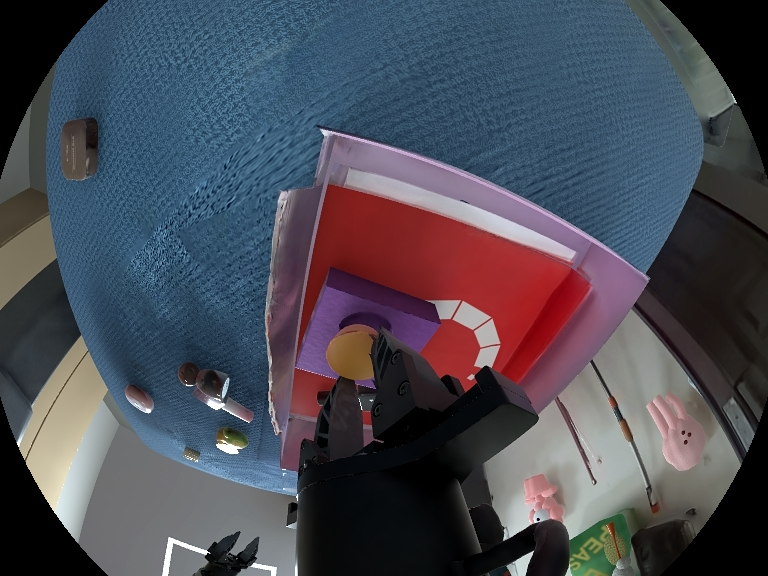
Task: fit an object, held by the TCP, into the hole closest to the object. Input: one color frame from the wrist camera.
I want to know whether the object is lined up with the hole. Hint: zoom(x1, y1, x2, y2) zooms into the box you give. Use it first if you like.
zoom(290, 280, 420, 410)
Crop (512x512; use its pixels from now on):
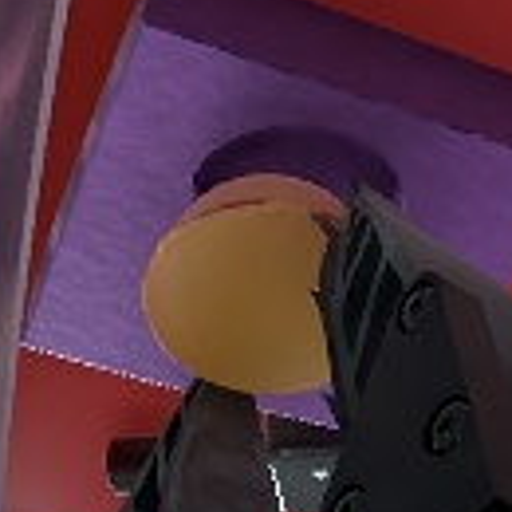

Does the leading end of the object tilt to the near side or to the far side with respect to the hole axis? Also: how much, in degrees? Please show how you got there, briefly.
Leading end at (270, 246)
10 mm back along its center line: (268, 281)
If it were straight, that would be at (269, 288)
The difference has a component of 6.6 px to the near side
At about 4.11 px/mm, that's 6.6 / 4.11 = 1.6 mm
Its rear end leans asin(1.6 / 10) = 9° that way, so its leading end points to the far side
Answer: far side, 9 deg

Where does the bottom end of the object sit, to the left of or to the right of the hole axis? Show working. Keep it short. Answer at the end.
Leading end at (270, 246), hole at (295, 209)
Gap along the axis ≈ 9.3 mm
Pushed straight in, it lands at (271, 209)
Its miss has a component of 24.5 px left
Scale that way ≈ 5.6 px/mm
Offset = 24.5 / 5.6 = 4.4 mm
Answer: left

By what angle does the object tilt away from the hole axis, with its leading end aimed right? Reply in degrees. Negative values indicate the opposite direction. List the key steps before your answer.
Leading end at (270, 246)
10 mm back along its center line: (268, 281)
If it were straight, that would be at (269, 288)
The difference has a component of 1.3 px left
At about 6.07 px/mm, that's 1.3 / 6.07 = 0.2 mm
Its rear end leans asin(0.2 / 10) = 1° that way, so its leading end points right
Answer: 1

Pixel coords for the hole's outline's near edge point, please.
(297, 124)

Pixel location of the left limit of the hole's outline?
(187, 207)

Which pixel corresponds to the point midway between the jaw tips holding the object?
(261, 246)

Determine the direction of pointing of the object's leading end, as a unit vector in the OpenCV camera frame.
[-0.04, -0.41, 0.91]

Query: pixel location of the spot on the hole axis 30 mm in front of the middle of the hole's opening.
(296, 337)
